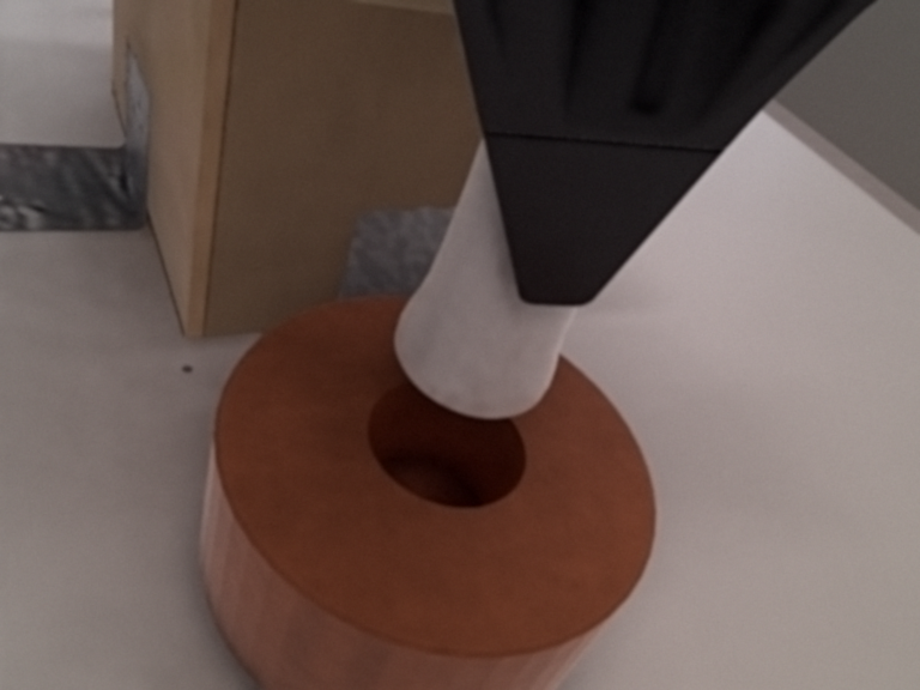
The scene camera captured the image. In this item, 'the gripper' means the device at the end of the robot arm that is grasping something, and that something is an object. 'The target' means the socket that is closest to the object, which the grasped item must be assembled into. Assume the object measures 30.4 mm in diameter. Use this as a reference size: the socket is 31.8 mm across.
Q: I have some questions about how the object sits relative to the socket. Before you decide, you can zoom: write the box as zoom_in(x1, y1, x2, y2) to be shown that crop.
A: zoom_in(220, 80, 640, 500)
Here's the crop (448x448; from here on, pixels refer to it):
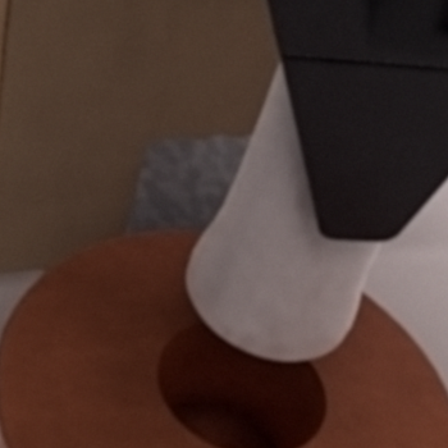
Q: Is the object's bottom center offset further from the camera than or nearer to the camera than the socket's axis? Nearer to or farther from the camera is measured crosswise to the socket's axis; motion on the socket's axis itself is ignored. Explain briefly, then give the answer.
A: Bottom at (266, 299), socket at (243, 383)
Gap along the axis ≈ 13.5 mm
Pushed straight in, it lands at (245, 350)
Its miss has a component of 31.4 px further from the camera
Scale that way ≈ 3.84 px/mm
Offset = 31.4 / 3.84 = 8.2 mm
So: Further
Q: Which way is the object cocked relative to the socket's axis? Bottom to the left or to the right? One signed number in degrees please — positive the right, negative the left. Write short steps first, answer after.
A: Bottom at (266, 299)
20 mm back along its center line: (306, 215)
If it were straight, that would be at (302, 212)
The difference has a component of 5.2 px to the right
At about 6.15 px/mm, that's 5.2 / 6.15 = 0.8 mm
Its top leans asin(0.8 / 20) = 2° that way, so its bottom points to the left
So: -2
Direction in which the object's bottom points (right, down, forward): [-0.32, 0.70, 0.64]
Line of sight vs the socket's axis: 44°
